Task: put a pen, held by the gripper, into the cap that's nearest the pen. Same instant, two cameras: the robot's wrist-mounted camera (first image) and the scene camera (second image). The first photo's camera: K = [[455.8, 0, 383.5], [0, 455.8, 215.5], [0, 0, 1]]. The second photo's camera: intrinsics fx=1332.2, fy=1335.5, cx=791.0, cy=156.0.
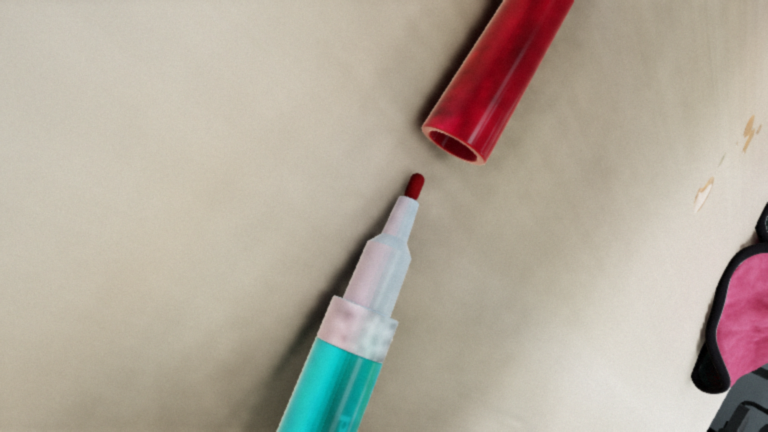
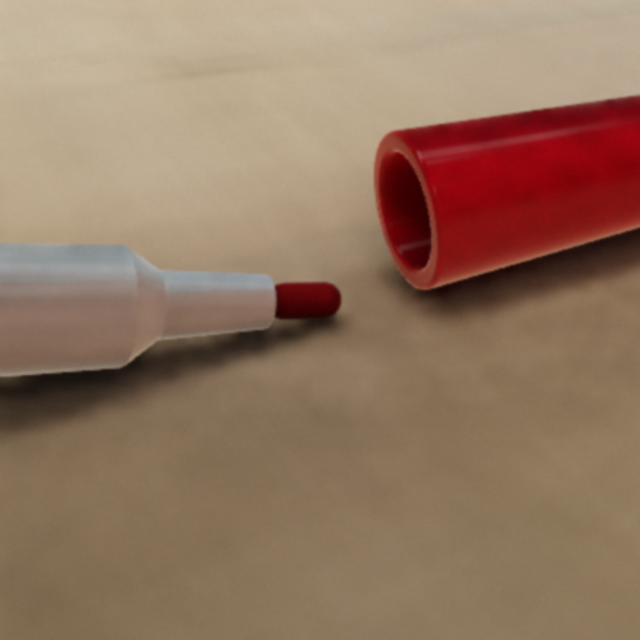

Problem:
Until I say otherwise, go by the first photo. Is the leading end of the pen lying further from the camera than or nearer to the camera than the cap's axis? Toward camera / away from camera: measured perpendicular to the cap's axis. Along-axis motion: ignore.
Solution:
further
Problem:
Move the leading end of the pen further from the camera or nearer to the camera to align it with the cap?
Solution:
nearer
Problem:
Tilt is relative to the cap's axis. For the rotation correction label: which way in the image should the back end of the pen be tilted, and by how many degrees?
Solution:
Left, 9.0°
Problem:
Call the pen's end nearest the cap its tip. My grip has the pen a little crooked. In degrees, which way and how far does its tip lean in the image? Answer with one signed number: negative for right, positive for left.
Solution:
9.0°
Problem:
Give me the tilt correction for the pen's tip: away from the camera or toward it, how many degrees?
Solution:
Toward the camera, 9.8°
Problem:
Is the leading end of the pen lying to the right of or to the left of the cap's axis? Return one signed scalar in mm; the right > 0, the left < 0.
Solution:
-3.3
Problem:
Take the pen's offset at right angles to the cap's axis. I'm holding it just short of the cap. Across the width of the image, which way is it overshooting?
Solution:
To the left.
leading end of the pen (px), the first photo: (419, 174)
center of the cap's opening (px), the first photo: (452, 146)
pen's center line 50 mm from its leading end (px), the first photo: (338, 376)
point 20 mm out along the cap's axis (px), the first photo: (407, 221)
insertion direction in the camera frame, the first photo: [0.52, -0.86, 0.05]
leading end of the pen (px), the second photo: (339, 299)
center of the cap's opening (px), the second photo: (404, 211)
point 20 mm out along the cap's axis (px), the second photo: (202, 256)
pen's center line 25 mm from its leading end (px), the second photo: (59, 307)
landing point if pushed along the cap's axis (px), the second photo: (418, 279)
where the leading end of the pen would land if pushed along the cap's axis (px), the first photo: (437, 145)
